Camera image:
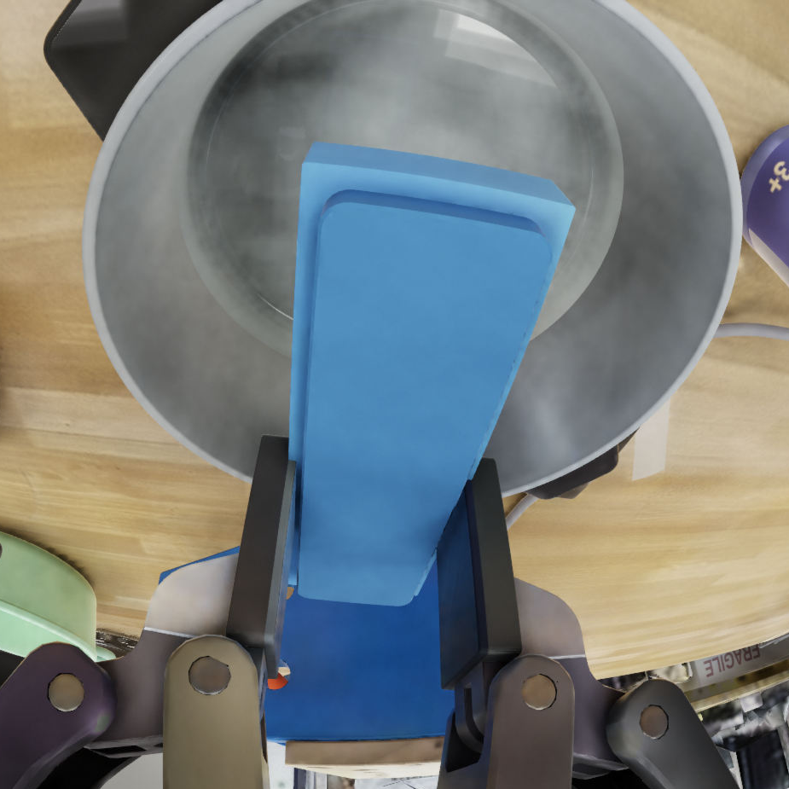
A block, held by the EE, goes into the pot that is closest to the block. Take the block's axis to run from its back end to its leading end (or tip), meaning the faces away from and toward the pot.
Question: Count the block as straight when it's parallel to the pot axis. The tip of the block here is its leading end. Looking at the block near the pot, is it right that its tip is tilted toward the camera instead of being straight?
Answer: No

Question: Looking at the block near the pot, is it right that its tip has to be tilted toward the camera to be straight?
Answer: Yes

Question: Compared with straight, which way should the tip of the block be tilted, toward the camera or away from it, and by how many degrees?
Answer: Toward the camera, 5°

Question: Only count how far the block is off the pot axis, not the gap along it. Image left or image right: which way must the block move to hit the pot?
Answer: Image right

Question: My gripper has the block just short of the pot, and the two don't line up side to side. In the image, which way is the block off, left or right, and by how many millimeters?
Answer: Left, 10.9 mm

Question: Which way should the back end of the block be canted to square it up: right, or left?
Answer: It should be canted right.

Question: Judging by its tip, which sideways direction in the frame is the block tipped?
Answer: Right

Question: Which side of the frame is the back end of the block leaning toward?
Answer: Left

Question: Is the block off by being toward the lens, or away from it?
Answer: Away from the lens, 11.7 mm.
